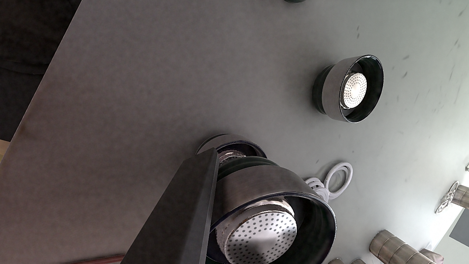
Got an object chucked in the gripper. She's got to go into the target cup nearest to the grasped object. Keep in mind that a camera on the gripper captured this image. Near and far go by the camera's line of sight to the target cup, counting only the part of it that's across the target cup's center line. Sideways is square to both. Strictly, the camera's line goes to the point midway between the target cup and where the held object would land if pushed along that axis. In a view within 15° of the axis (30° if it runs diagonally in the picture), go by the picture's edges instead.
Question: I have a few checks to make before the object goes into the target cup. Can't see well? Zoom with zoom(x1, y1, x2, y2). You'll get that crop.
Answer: zoom(110, 34, 340, 264)
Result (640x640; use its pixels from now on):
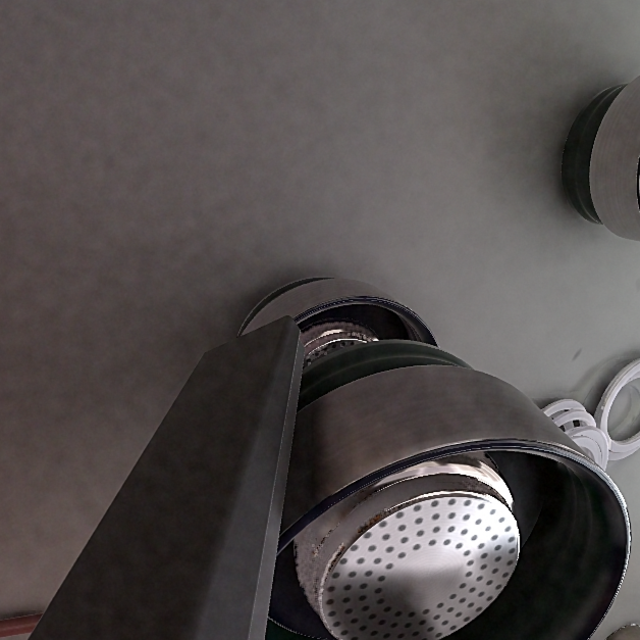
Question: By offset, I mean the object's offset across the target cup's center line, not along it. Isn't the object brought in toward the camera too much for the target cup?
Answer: Yes
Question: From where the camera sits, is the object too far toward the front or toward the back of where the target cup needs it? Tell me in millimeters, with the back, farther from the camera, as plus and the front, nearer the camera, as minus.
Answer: -7 mm
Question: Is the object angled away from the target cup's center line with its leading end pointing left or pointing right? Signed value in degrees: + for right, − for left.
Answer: 9
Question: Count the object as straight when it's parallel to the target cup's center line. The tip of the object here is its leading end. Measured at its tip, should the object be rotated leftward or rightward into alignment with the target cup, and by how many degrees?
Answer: Leftward, 9°
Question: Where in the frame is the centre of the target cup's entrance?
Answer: (348, 404)
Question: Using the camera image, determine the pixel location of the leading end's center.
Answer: (374, 452)
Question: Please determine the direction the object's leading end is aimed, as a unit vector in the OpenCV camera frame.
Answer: [-0.22, -0.32, 0.92]
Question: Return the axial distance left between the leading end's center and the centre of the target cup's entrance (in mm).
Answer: 28 mm
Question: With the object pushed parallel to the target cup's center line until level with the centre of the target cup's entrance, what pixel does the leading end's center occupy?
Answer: (334, 391)
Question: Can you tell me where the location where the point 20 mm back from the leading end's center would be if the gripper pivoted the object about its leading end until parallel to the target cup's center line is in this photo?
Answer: (418, 518)
